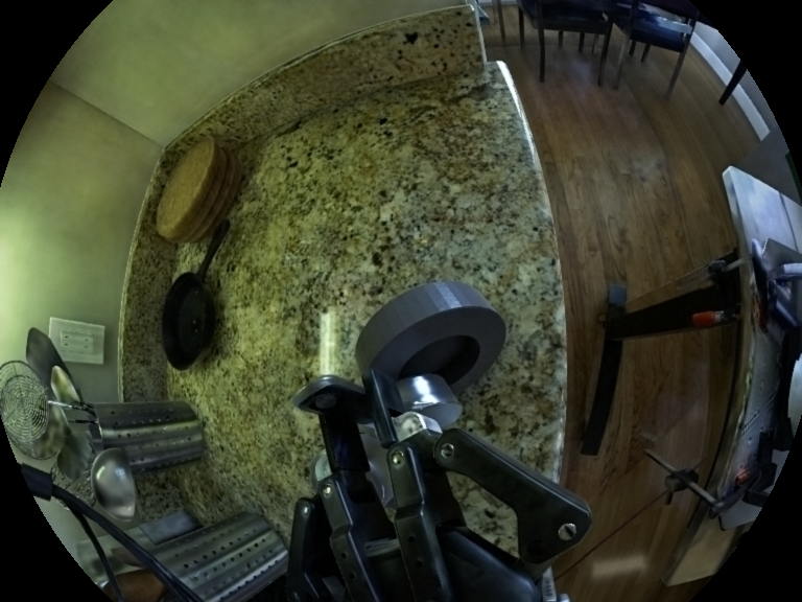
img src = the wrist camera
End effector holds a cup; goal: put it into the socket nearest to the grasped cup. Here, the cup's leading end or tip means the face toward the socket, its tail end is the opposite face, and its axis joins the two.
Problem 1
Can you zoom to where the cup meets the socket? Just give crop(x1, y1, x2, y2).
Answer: crop(290, 250, 570, 530)
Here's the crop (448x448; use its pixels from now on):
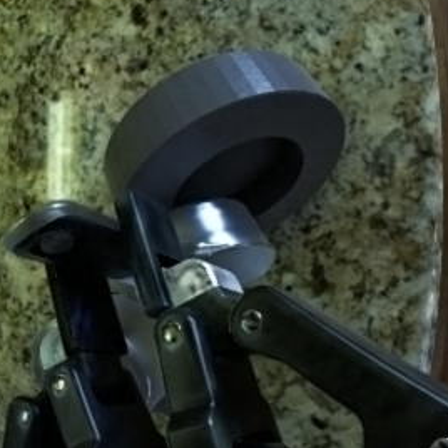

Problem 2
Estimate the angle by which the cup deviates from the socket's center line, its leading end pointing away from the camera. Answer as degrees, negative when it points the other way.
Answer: -3

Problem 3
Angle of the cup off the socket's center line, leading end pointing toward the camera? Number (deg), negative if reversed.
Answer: 3

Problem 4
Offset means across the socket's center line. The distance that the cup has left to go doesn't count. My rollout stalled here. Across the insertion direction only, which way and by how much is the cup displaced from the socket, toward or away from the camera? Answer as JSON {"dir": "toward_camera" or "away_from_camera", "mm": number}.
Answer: {"dir": "away_from_camera", "mm": 6.4}

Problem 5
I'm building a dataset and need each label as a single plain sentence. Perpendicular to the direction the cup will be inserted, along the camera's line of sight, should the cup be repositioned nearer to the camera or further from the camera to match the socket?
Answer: It should be repositioned nearer to the camera.

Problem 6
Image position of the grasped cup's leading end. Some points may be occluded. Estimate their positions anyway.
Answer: (189, 232)

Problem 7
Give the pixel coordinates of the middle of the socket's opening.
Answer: (240, 188)

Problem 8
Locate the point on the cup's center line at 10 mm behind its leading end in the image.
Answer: (197, 251)

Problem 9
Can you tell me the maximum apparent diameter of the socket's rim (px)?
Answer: 145 px

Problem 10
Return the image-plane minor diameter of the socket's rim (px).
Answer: 74 px

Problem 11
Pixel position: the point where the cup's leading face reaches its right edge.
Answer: (245, 206)

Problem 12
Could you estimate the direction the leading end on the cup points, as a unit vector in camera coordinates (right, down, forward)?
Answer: [-0.33, -0.65, 0.68]

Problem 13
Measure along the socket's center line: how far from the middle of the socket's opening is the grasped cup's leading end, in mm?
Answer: 4.8 mm

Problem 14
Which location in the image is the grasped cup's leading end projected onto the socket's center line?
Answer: (245, 197)

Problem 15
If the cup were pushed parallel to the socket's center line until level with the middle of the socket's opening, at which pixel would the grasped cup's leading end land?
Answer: (185, 223)
